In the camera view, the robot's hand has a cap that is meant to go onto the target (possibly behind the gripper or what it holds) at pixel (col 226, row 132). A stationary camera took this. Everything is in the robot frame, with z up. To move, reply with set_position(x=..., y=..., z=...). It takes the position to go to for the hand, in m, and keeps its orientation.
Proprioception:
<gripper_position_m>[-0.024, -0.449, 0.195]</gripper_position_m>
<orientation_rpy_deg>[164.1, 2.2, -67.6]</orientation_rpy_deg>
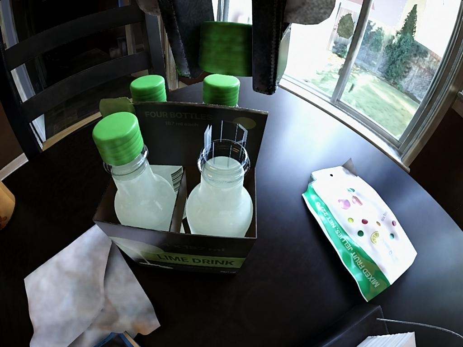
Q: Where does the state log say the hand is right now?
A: [-0.024, -0.449, 0.195]
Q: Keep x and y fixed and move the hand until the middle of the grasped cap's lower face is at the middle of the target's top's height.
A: set_position(x=-0.024, y=-0.449, z=0.164)
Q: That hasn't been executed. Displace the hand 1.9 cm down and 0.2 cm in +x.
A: set_position(x=-0.022, y=-0.449, z=0.176)
